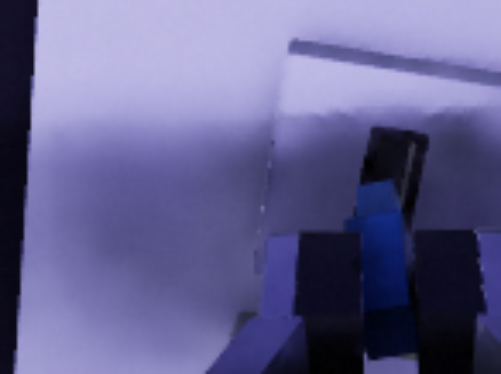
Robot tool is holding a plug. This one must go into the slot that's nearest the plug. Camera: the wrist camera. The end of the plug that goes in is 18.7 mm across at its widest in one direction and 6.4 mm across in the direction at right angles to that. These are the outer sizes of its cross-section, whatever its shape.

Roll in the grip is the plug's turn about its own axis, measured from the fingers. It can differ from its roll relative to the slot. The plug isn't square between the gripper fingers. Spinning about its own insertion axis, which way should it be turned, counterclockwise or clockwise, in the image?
clockwise
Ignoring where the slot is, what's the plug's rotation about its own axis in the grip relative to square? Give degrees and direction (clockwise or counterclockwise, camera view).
13° counterclockwise
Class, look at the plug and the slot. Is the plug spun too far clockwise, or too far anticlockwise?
anticlockwise
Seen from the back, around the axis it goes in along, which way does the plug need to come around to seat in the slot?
Clockwise
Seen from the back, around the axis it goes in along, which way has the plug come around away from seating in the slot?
Counterclockwise
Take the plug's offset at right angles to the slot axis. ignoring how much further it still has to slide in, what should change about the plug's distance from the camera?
make it farther
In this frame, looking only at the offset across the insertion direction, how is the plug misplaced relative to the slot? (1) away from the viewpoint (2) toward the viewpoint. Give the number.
2
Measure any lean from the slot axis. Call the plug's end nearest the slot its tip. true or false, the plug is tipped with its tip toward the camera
true
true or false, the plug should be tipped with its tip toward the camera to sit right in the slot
false
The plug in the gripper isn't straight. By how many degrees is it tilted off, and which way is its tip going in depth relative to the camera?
7°, tip toward the camera
